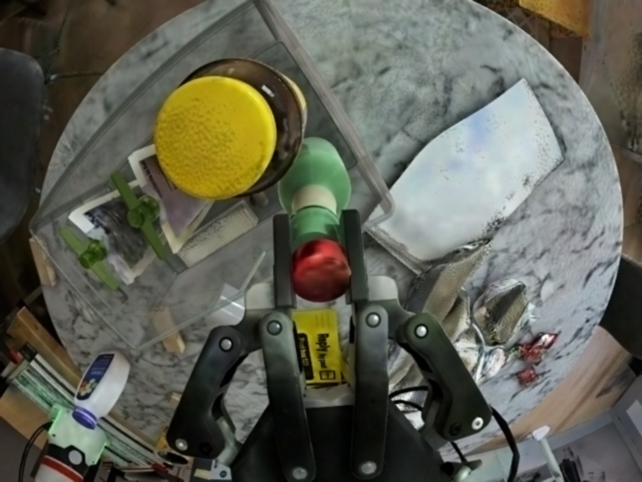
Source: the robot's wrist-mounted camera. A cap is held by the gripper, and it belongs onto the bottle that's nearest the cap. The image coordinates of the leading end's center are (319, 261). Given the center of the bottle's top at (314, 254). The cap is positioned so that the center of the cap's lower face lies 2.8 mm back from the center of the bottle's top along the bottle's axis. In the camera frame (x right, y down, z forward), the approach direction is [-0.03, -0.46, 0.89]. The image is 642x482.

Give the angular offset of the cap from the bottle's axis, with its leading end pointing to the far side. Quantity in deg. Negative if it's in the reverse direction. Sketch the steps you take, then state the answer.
If it were straight, the cap would be seen about 31° from end-on
It's seen about 41° from end-on
Its rear end leans 41 - 31 = 10° to the far side, so its leading end points to the near side
Answer: -10

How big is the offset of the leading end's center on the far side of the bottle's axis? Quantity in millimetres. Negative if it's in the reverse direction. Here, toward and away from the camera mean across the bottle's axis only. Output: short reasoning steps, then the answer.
Leading end at (319, 261), bottle at (314, 254)
Gap along the axis ≈ 2.8 mm
Pushed straight on, it lands at (319, 258)
Its miss has a component of 3.3 px to the far side
Scale that way ≈ 2.06 px/mm
Offset = 3.3 / 2.06 = 1.6 mm
Answer: 1.6

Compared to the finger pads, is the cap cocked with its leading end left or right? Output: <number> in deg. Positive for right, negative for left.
1

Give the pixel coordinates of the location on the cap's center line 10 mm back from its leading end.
(320, 278)

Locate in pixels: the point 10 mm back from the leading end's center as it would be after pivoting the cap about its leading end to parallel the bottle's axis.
(320, 274)

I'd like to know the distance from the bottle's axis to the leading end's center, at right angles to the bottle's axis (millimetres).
2.6 mm
